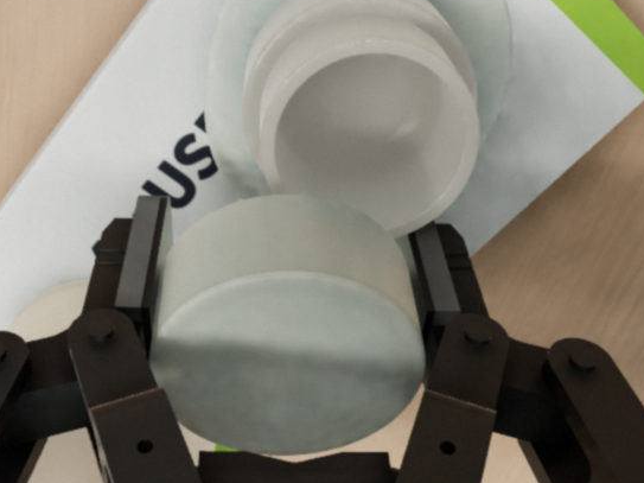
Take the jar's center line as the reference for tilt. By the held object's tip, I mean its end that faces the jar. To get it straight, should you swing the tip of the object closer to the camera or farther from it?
farther
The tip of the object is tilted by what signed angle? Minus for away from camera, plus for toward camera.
+10°
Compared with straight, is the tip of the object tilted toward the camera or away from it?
The tip is tilted 10° toward the camera.
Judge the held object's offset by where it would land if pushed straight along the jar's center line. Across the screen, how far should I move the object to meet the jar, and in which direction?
21.5 mm to the right
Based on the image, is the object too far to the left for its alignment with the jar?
Yes
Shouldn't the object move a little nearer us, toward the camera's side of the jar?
Yes
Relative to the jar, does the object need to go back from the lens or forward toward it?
Forward toward the lens, 28.2 mm.
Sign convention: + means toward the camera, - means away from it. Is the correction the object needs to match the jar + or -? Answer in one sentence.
The correction is +.
